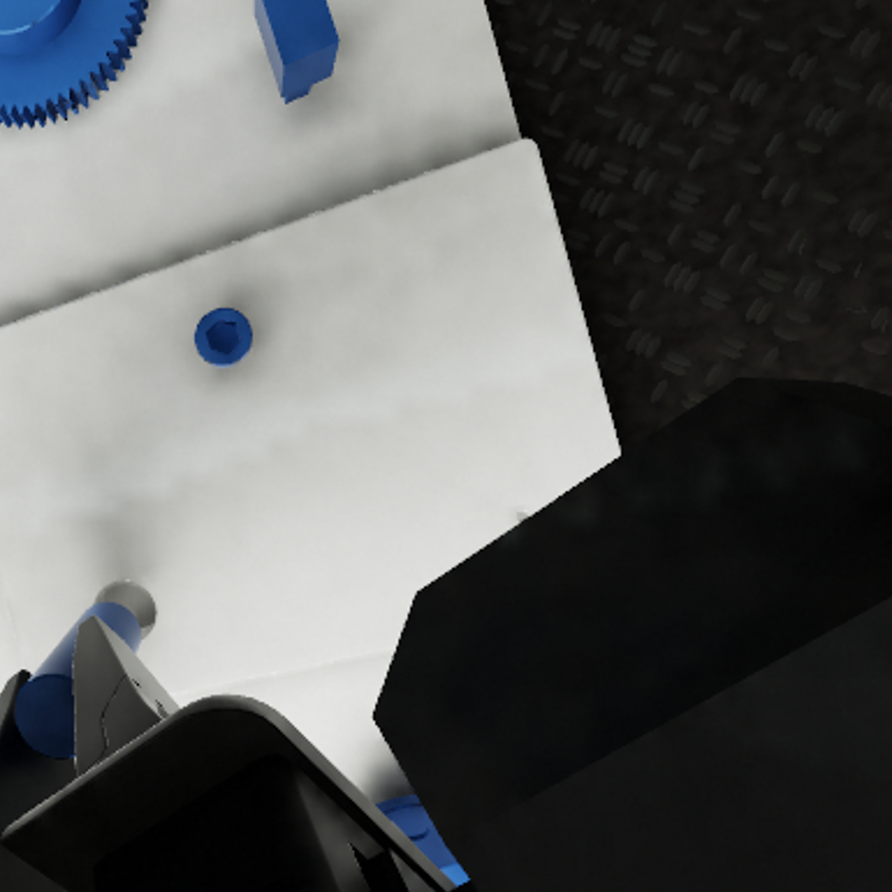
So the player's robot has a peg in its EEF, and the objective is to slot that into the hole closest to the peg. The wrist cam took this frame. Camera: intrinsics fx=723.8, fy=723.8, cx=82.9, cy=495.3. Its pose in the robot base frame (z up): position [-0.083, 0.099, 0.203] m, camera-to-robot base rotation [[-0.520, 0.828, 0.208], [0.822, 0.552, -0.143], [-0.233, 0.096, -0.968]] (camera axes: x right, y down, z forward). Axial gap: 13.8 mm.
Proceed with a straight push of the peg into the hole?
Not yet. Shift the peg 1.3 mm to the right and 1.9 mm toward the top of the picture. Then guide it straight in.
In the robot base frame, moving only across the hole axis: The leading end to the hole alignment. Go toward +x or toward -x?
-x
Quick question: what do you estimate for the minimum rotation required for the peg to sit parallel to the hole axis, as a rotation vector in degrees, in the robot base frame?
[1, -1, 0]
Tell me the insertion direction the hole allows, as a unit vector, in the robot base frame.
[0.00, 0.00, -1.00]
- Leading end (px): (109, 633)
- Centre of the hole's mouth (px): (124, 612)
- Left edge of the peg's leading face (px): (77, 631)
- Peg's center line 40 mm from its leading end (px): (68, 697)
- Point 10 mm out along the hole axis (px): (117, 622)
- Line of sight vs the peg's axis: 21°
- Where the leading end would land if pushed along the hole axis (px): (119, 618)
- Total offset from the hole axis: 2.2 mm
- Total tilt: 2°
